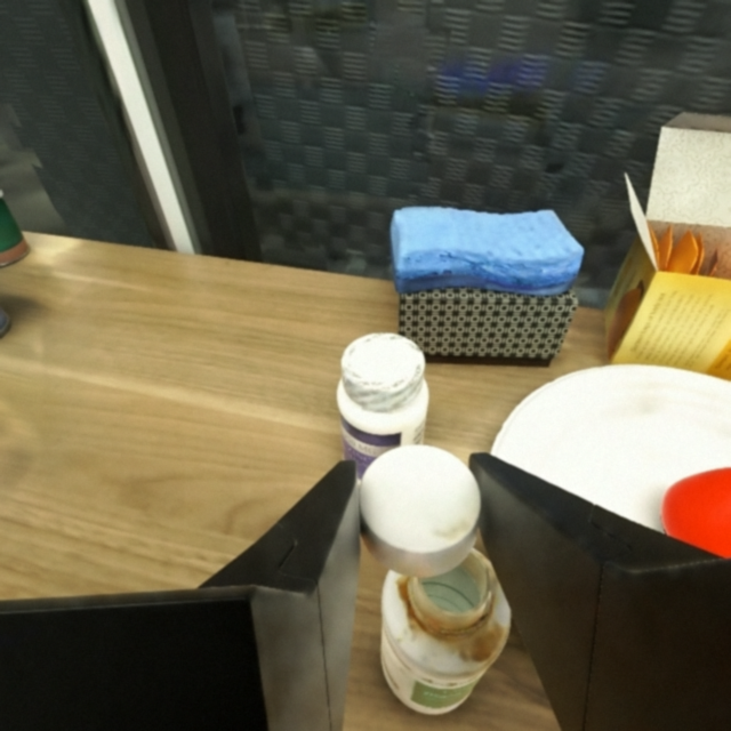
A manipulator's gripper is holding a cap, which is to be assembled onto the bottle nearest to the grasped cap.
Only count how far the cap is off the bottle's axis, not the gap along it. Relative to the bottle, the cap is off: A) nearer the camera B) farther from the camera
A
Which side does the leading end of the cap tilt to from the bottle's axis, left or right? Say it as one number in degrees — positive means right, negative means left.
3
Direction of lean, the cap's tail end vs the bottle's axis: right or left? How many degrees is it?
left, 3 deg
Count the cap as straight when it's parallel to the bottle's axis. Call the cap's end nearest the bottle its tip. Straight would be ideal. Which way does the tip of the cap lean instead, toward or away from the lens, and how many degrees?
Toward the lens, 3°
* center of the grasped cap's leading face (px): [417, 518]
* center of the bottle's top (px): [453, 576]
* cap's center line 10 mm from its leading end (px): [418, 494]
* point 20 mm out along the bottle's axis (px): [462, 548]
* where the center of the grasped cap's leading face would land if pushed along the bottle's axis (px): [409, 583]
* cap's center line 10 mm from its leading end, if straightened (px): [420, 497]
